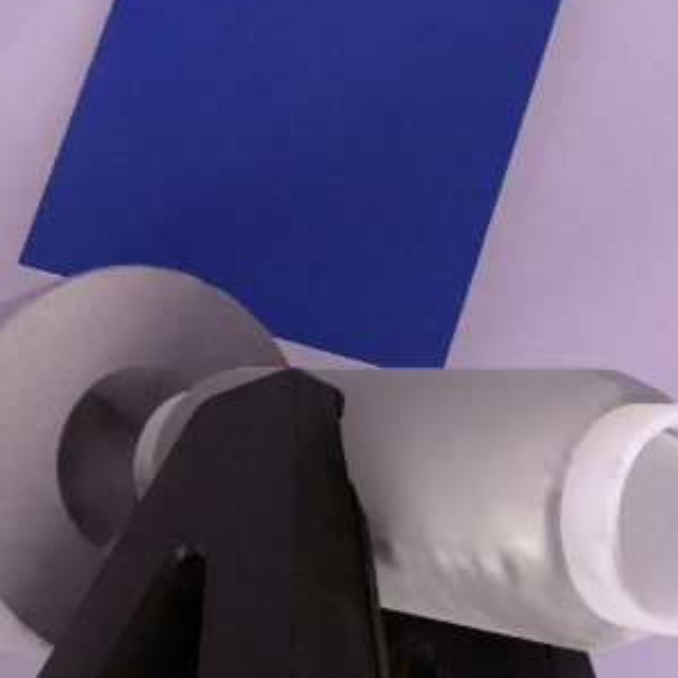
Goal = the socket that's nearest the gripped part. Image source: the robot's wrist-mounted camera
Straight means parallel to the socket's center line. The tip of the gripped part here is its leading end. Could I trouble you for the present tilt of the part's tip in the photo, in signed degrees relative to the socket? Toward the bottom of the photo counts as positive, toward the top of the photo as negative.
-5.4°
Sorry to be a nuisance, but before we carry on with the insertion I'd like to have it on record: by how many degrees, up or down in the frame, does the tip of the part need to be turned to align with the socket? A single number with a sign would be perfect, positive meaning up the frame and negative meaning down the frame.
-5.4°
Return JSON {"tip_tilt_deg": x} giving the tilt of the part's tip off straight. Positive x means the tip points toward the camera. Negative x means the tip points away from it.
{"tip_tilt_deg": 2.3}
